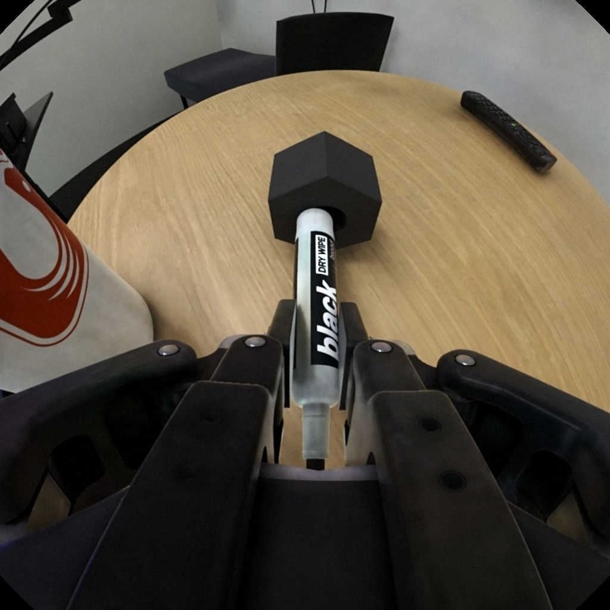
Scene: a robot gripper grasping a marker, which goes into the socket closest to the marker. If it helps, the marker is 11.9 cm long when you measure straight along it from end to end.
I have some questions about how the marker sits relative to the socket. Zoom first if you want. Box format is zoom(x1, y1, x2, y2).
zoom(230, 160, 410, 340)
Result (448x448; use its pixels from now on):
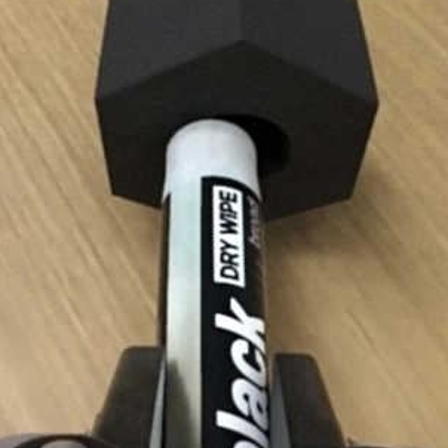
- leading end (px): (211, 153)
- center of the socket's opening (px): (235, 152)
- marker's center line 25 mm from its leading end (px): (211, 238)
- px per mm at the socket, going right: 4.7
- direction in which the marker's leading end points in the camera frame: [0.02, -0.82, 0.57]
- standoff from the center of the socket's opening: 2.0 mm
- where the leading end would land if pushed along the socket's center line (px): (211, 146)
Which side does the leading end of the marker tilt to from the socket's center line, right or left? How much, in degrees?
1° left
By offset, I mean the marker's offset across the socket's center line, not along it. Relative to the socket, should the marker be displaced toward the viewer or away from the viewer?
Away from the viewer
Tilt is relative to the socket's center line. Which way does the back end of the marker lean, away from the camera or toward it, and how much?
Toward the camera, 12 degrees.
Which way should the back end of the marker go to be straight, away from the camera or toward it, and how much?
Away from the camera, 12 degrees.
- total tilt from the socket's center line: 12°
